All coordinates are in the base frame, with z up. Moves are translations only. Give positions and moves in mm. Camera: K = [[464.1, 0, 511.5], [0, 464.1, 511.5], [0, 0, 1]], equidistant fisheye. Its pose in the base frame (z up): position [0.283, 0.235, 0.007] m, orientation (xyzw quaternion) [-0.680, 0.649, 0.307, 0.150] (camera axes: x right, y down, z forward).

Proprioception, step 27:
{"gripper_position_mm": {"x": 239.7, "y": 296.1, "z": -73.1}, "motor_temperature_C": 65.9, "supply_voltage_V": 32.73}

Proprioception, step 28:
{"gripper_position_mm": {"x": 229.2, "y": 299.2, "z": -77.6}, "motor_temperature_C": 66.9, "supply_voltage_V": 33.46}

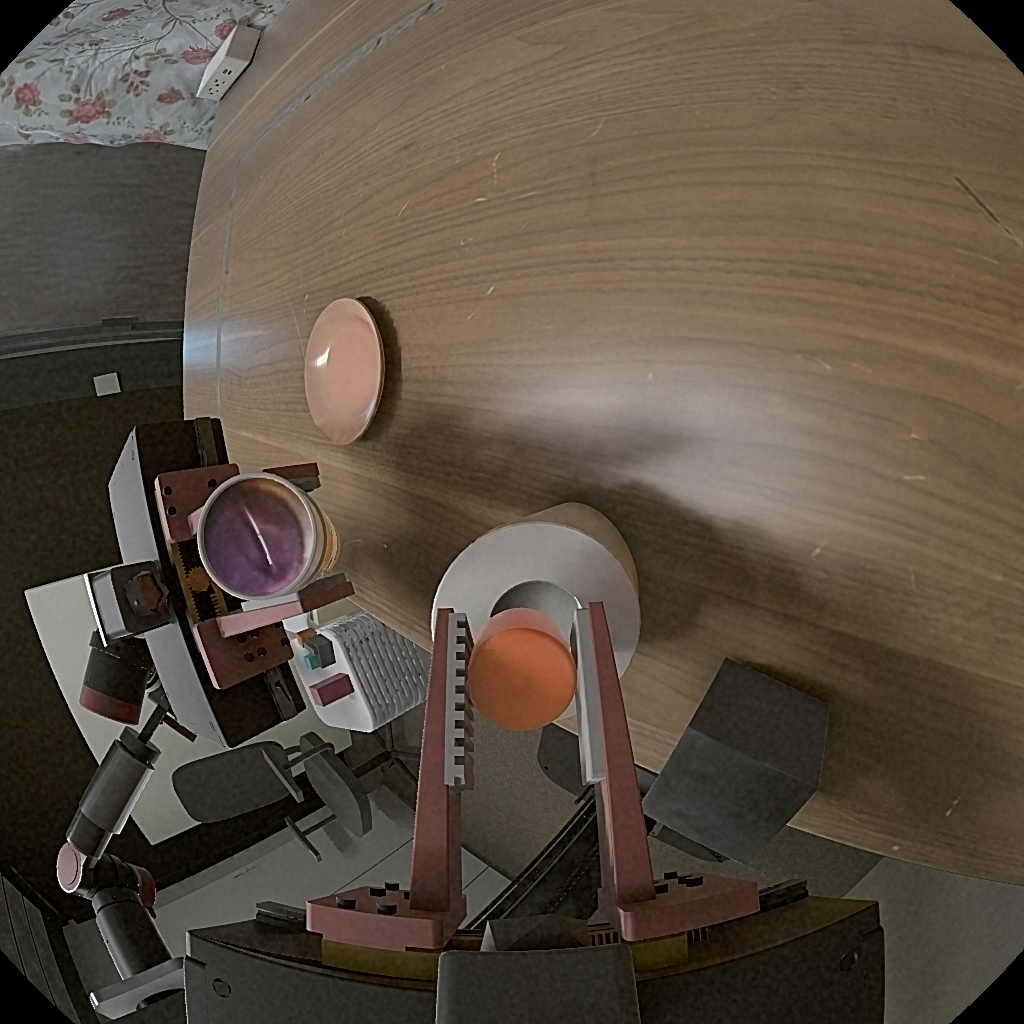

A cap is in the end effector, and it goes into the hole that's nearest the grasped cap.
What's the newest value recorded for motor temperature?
66.9 C

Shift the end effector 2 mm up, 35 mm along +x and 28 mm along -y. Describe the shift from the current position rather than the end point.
{"x": 35.0, "y": -28.0, "z": 2.0}

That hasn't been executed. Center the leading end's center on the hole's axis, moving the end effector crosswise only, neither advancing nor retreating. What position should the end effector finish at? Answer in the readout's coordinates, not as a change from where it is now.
{"x": 232.0, "y": 295.1, "z": -81.6}
